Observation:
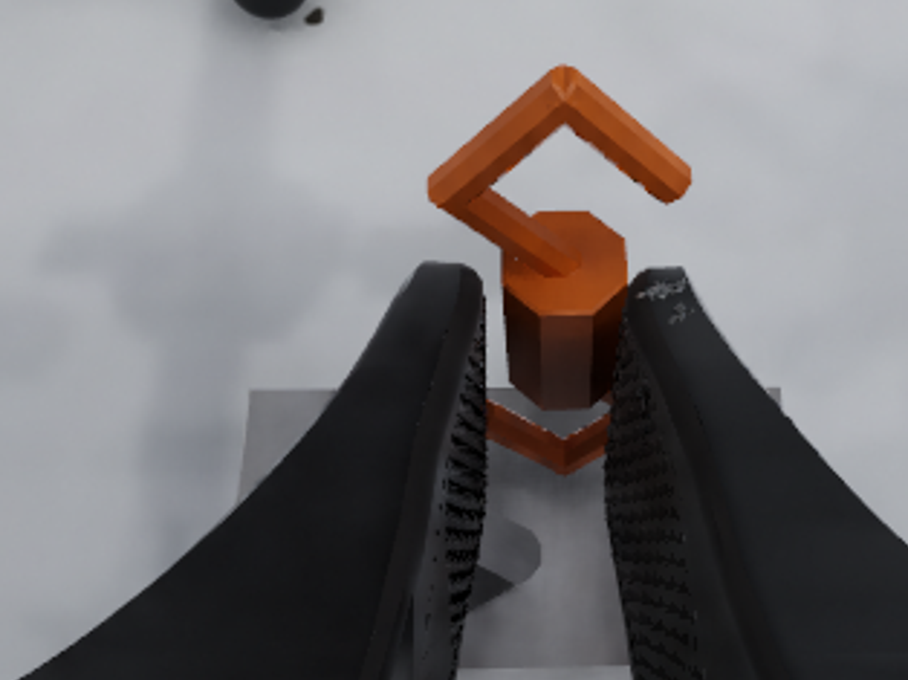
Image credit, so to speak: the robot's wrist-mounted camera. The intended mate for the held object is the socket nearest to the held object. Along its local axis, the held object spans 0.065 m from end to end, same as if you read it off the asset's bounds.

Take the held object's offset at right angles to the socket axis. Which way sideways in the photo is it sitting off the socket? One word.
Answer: right
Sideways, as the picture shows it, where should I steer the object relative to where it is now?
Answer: Further left
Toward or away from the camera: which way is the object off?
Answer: Away from the camera
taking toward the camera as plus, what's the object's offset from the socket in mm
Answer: -7.3 mm
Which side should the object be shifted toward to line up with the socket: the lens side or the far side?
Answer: the lens side
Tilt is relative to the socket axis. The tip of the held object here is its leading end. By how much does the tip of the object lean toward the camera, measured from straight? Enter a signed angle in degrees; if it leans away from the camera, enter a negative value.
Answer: 3°
